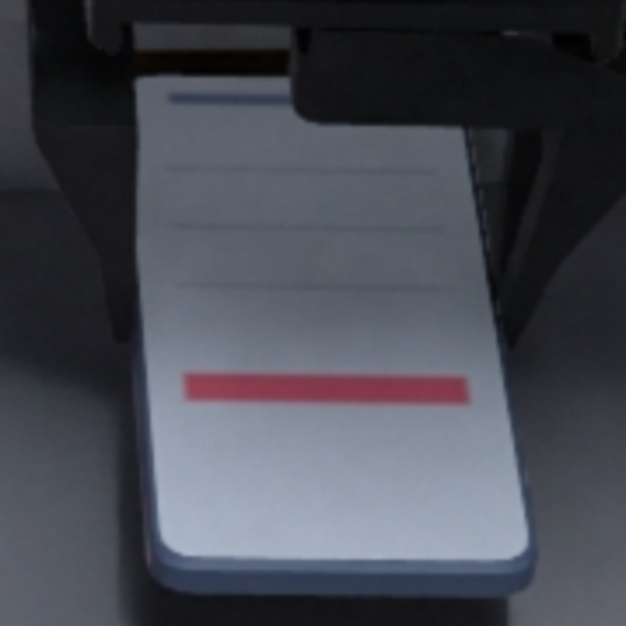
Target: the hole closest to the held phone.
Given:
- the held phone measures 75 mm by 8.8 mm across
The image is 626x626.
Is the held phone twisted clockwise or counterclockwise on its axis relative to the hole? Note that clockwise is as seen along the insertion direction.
Clockwise

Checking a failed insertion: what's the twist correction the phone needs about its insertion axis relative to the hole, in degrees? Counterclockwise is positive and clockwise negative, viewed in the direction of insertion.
1.9°

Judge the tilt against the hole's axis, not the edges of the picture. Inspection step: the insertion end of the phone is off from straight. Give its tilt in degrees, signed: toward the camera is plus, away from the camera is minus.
1.6°

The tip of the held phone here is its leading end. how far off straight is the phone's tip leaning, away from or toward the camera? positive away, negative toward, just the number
-1.6°

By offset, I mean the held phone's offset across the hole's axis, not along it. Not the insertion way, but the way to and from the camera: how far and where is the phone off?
2.1 mm too far from the camera

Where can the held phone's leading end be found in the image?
[286, 89]

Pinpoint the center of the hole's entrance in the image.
[273, 68]

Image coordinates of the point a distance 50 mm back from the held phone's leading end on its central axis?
[303, 230]

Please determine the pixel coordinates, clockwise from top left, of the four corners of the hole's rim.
[96, 51], [450, 48], [448, 86], [96, 89]

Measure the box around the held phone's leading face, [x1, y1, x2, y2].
[127, 71, 446, 107]

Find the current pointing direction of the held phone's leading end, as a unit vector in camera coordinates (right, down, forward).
[-0.02, -0.57, 0.82]

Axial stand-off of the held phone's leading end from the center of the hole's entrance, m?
0.0054 m

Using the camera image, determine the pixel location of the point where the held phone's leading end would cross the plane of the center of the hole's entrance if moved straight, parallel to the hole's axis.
[285, 75]

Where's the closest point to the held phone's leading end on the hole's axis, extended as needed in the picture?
[274, 83]

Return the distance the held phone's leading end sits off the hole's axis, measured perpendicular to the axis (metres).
0.0031 m
